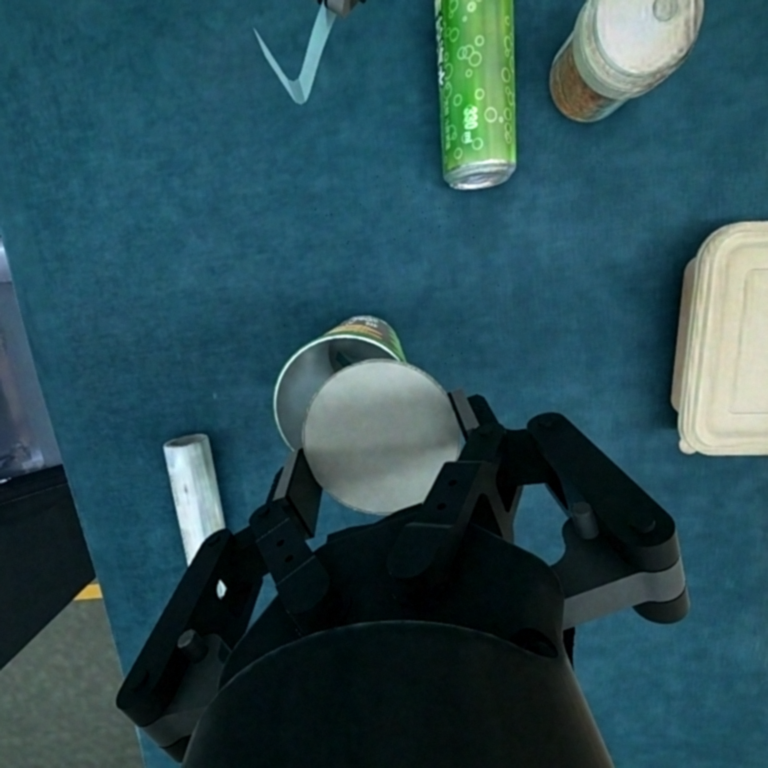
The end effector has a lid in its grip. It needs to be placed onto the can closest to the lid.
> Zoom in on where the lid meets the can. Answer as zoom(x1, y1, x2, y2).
zoom(160, 190, 520, 550)
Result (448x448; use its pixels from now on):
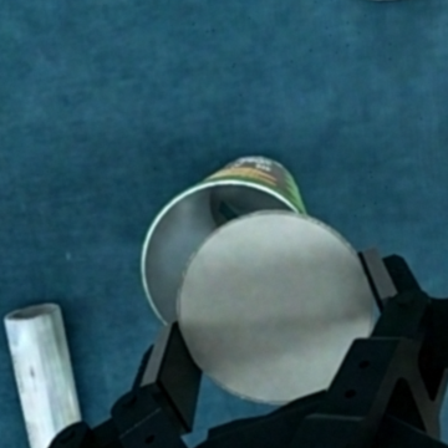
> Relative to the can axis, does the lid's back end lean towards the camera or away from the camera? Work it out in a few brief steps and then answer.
If it were straight, the lid would be seen about 18° from end-on
It's seen about 16° from end-on
Its back end leans 18 - 16 = 2° towards the camera, so its leading end points away from the camera
=> Towards
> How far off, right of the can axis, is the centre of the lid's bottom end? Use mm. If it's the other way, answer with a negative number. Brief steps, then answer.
Leading end at (275, 305), can at (231, 270)
Gap along the axis ≈ 5.9 mm
Pushed straight on, it lands at (275, 300)
Its miss has a component of 48.3 px right
Scale that way ≈ 2.69 px/mm
Offset = 48.3 / 2.69 = 18.0 mm
=> 18.0
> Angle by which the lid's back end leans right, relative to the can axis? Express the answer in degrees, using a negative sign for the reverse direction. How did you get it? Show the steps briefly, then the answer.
Leading end at (275, 305)
10 mm back along its center line: (273, 313)
If it were straight, that would be at (275, 314)
The difference has a component of 2.6 px left
At about 2.9 px/mm, that's 2.6 / 2.9 = 0.9 mm
Its back end leans asin(0.9 / 10) = 5° that way, so its leading end points right
=> -5
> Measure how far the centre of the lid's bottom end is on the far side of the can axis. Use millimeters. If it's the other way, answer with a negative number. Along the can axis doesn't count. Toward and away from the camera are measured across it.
9.0
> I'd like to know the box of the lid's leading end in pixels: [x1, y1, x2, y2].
[181, 210, 372, 396]
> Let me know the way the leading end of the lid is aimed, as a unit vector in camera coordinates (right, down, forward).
[0.08, -0.14, 0.99]
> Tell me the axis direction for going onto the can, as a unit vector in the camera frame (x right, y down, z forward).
[0.00, -0.20, 0.98]
